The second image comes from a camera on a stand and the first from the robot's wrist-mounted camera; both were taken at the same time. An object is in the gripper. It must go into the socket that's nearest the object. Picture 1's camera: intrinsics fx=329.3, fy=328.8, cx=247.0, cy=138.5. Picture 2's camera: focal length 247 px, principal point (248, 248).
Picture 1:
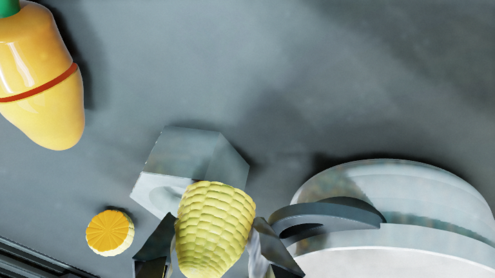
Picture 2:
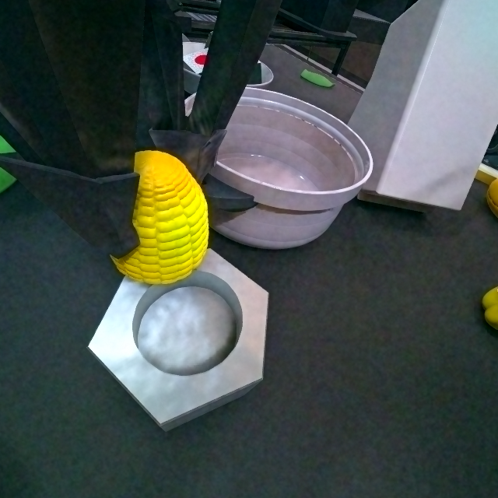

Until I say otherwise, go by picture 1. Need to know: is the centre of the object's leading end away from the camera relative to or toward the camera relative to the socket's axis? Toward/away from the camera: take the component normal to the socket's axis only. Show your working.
Picture 1: leading end at (220, 201), socket at (182, 205)
Picture 2: leading end at (161, 245), socket at (190, 315)
Let g be the gap along the axis, d the offset away from picture 1's camera, and s the offset to the right in picture 1
s ≈ 18.4 mm
In picture 1 it looks -7.8 mm out along the axis: 0.9 g + 0.44 d - 0.02 s = -7.8
In picture 2 it looks -13.3 mm across the axis (right is positive): 0.88 d + 0.47 s = -13.3
Solving: g = 3.9 mm, d = -24.9 mm
Answer: Toward
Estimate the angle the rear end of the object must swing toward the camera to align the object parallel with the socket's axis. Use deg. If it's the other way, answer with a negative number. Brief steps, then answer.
Leading end at (220, 201)
30 mm back along its center line: (203, 259)
If it were straight, that would be at (203, 259)
The difference has a component of 0.2 px away from the camera
At about 0.79 px/mm, that's 0.2 / 0.79 = 0.3 mm
Its rear end leans asin(0.3 / 30) = 1° that way, so its leading end points toward the camera
Answer: +1
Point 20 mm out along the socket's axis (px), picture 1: (170, 238)
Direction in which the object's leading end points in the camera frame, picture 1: [0.19, -0.75, 0.64]
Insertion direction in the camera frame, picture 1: [0.19, -0.74, 0.64]
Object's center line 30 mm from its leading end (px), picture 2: (156, 185)
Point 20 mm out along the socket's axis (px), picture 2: (192, 288)
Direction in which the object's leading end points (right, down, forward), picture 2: [-0.22, 0.61, 0.76]
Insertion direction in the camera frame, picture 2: [-0.21, 0.61, 0.76]
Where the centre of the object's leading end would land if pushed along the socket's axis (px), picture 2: (162, 251)
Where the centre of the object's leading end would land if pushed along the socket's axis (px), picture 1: (222, 194)
